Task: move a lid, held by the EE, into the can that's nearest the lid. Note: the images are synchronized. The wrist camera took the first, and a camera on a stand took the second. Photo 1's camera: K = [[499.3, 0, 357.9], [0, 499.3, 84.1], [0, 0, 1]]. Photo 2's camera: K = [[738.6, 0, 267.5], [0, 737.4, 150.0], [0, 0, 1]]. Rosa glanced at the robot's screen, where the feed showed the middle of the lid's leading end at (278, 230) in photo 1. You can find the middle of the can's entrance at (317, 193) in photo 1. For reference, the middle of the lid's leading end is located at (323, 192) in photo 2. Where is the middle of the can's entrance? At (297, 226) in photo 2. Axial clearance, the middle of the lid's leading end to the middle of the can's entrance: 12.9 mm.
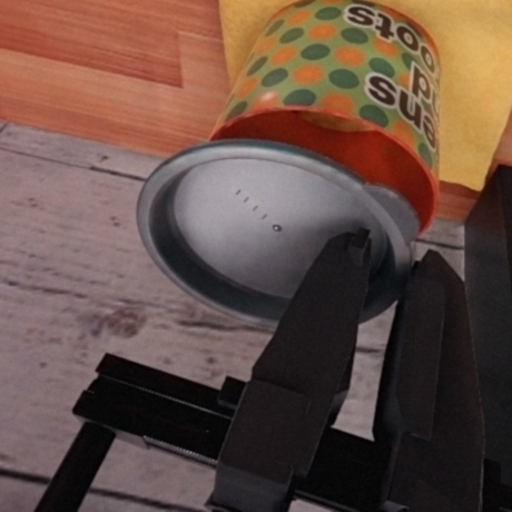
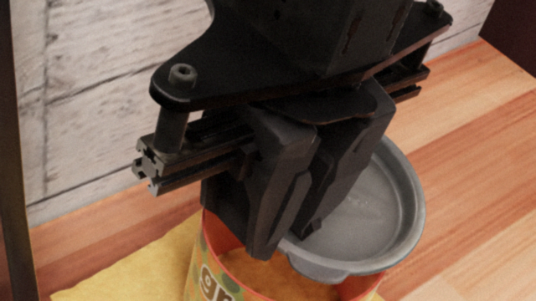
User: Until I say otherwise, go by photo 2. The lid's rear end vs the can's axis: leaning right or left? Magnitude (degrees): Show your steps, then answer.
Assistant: Leading end at (323, 192)
10 mm back along its center line: (334, 174)
If it were straight, that would be at (331, 171)
The difference has a component of 3.9 px right
At about 3.21 px/mm, that's 3.9 / 3.21 = 1.2 mm
Its rear end leans asin(1.2 / 10) = 7° that way, so its leading end points left
Final answer: right, 7 deg
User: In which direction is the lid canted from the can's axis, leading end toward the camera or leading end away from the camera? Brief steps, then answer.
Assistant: If it were straight, the lid would be seen about 45° from end-on
It's seen about 42° from end-on
Its rear end leans 45 - 42 = 3° toward the camera, so its leading end points away from the camera
Final answer: away
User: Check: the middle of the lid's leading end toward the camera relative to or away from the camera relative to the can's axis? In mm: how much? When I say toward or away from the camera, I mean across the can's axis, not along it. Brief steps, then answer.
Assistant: Photo 2: leading end at (323, 192), can at (297, 226)
Photo 1: leading end at (278, 230), can at (317, 193)
Let g be the gap along the axis, d the offset away from photo 2's camera, and s the offset to the right in photo 2
s ≈ 3.8 mm
In photo 2 it looks 13.2 mm out along the axis: 0.66 g + 0.75 d - 0.01 s = 13.2
In photo 1 it looks -7.3 mm across the axis (right is positive): -0.83 d - 0.56 s = -7.3
Solving: g = 13.0 mm, d = 6.2 mm
Final answer: away, 6.2 mm
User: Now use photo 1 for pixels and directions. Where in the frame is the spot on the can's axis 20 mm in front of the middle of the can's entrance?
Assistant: (301, 262)
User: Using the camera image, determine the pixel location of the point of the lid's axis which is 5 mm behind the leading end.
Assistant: (273, 246)
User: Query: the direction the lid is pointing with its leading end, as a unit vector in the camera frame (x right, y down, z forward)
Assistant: [0.13, -0.55, 0.83]
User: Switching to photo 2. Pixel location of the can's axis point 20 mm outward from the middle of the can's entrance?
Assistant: (312, 186)
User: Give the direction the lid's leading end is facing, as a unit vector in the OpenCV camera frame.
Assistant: [-0.30, 0.61, 0.73]
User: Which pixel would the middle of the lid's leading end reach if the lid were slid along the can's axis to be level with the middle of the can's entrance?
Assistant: (313, 217)
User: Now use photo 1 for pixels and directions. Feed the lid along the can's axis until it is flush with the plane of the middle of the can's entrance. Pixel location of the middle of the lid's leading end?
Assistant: (291, 188)
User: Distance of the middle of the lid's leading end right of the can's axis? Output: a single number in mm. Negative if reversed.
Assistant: -7.2
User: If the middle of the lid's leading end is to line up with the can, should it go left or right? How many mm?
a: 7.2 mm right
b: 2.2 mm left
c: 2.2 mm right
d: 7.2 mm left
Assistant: a
